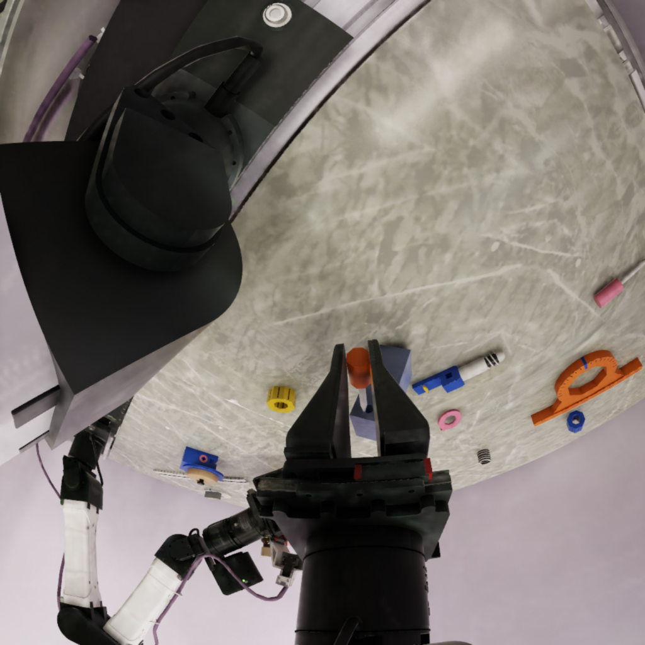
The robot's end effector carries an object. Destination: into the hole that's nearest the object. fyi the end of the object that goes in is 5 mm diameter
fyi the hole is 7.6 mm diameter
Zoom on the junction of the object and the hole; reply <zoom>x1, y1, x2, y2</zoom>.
<zoom>300, 360, 400, 460</zoom>
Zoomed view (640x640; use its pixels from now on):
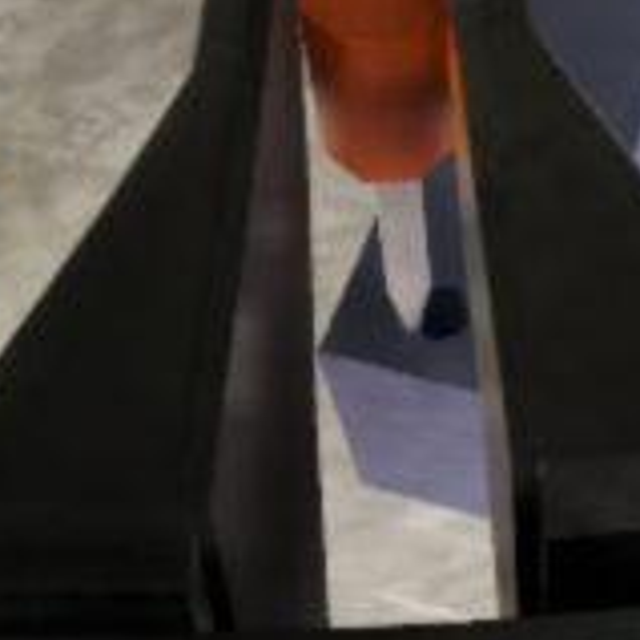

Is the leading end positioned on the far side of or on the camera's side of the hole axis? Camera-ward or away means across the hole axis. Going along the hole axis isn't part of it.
Camera's side

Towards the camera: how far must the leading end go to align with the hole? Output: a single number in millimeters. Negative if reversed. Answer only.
-2.5

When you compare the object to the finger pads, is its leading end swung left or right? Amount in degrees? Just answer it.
Right, 0.1°

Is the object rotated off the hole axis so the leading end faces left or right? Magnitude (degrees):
Left, 3.6°

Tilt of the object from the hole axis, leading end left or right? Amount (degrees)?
Left, 3.6°

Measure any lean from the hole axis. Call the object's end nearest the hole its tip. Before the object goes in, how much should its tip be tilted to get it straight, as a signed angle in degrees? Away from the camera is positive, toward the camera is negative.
-5.2°
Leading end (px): (412, 323)
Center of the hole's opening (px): (440, 313)
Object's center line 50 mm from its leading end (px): (389, 114)
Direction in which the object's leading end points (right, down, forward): [0.16, 0.65, 0.74]
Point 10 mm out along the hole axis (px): (430, 272)
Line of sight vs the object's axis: 25.1°
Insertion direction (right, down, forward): [0.23, 0.70, 0.68]
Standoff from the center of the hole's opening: 3.4 mm
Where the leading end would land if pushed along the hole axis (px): (416, 337)
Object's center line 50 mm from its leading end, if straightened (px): (350, 86)
